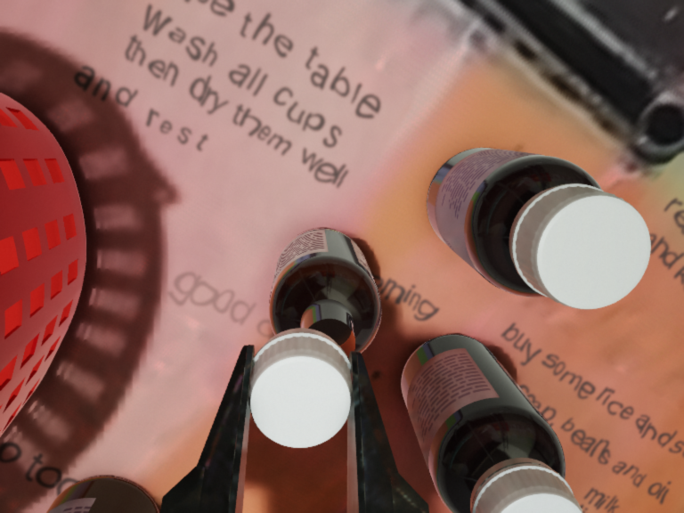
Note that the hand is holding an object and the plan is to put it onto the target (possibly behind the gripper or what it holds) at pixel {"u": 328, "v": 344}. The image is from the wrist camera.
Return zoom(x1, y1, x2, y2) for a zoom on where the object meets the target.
zoom(220, 280, 390, 450)
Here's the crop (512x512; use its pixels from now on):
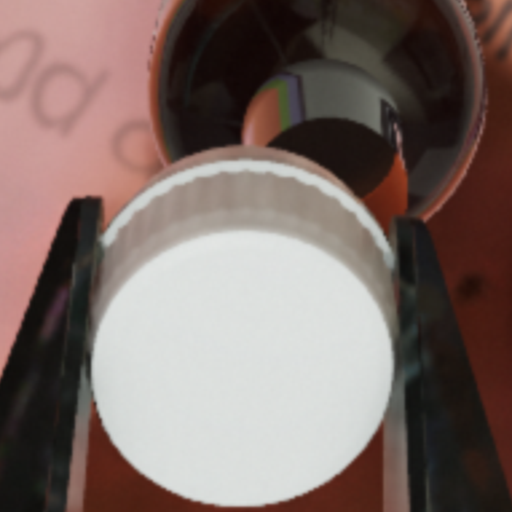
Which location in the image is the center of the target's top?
(328, 193)
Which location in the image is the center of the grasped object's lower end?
(243, 276)
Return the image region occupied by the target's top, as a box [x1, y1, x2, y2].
[247, 117, 408, 269]
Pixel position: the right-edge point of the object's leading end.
(386, 269)
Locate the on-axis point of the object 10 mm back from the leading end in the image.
(243, 337)
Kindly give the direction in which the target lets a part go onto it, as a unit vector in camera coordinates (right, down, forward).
[-0.06, -0.22, 0.97]
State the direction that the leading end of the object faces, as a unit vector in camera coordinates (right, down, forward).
[-0.06, -0.23, 0.97]
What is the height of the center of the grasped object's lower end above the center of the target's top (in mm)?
25
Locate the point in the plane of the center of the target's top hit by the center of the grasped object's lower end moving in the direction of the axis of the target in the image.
(246, 160)
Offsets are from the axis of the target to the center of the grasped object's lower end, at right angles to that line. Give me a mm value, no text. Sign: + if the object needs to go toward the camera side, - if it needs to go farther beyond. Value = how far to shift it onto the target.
-3
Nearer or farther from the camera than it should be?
nearer
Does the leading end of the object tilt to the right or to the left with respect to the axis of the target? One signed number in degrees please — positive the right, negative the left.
0
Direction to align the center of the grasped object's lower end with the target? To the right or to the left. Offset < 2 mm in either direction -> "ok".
right
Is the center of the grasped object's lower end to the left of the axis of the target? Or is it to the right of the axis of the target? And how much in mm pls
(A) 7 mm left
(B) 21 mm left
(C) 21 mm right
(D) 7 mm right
A
